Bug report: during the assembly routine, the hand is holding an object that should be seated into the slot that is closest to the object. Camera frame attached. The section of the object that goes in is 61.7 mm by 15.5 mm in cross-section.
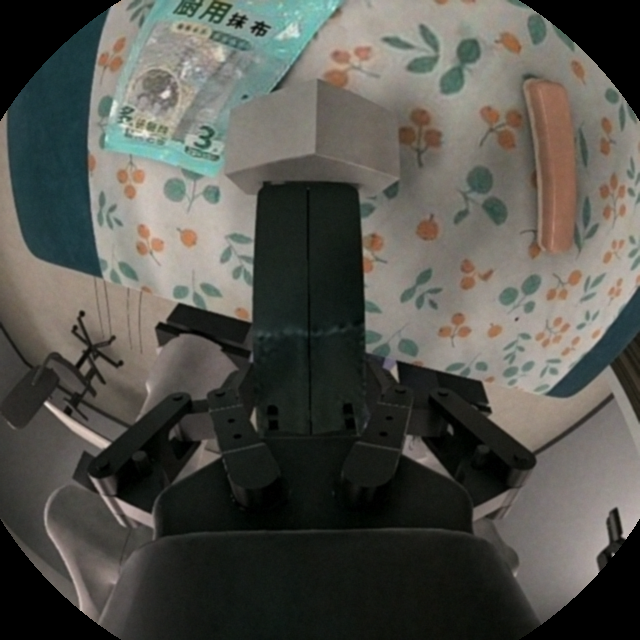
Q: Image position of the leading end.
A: x=308, y=189
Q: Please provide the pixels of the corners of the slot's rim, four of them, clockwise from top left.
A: x=257, y=181, x=365, y=183, x=358, y=190, x=262, y=188
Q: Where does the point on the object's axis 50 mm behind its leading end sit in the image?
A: x=308, y=263
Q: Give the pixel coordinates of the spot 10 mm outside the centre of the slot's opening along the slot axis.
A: x=310, y=199
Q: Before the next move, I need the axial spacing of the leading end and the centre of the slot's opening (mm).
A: 3.7 mm
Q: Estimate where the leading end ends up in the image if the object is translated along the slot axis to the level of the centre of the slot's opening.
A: x=308, y=184
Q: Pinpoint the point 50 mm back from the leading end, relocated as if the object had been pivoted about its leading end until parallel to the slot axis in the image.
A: x=306, y=266
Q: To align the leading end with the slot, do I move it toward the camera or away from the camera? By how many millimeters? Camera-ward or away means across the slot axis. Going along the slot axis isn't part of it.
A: Can't tell exactly from this view: somewhere between 3.0 mm toward and 9.0 mm away. A closer look or another angle would help.
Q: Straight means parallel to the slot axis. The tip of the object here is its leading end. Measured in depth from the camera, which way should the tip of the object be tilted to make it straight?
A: Toward the camera
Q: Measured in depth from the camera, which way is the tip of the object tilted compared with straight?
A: Away from the camera
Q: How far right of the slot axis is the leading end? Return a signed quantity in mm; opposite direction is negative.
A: -1.9
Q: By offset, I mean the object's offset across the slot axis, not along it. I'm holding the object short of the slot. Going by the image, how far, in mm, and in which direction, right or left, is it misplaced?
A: 1.9 mm, left
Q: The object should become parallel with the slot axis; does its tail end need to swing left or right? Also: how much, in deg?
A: Left, 1°
